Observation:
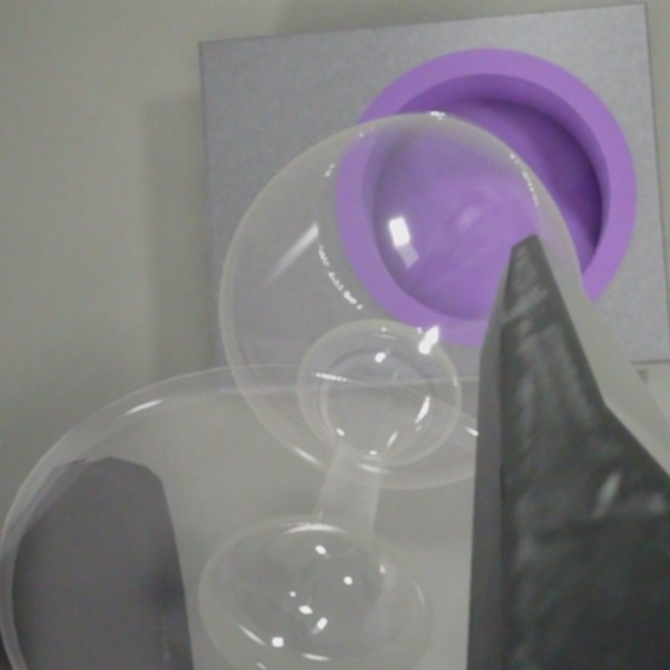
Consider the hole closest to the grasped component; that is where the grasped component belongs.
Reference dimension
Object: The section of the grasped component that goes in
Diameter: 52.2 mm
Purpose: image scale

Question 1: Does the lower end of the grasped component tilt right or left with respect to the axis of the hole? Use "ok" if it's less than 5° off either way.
ok
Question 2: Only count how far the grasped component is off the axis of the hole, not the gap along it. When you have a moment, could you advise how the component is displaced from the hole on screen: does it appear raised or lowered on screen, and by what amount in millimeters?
Lowered, 9.3 mm
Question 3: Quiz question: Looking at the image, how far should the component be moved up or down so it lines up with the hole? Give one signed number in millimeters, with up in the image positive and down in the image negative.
+9.3 mm
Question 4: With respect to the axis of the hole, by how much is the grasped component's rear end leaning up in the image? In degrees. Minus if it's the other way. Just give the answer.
-28.2
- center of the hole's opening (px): (484, 196)
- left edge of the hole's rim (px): (360, 198)
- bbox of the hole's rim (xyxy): [360, 73, 610, 321]
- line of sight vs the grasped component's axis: 18.0°
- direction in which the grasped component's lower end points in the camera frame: [0.06, -0.44, 0.90]
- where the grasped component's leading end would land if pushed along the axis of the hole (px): (433, 239)
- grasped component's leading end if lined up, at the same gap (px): (483, 182)
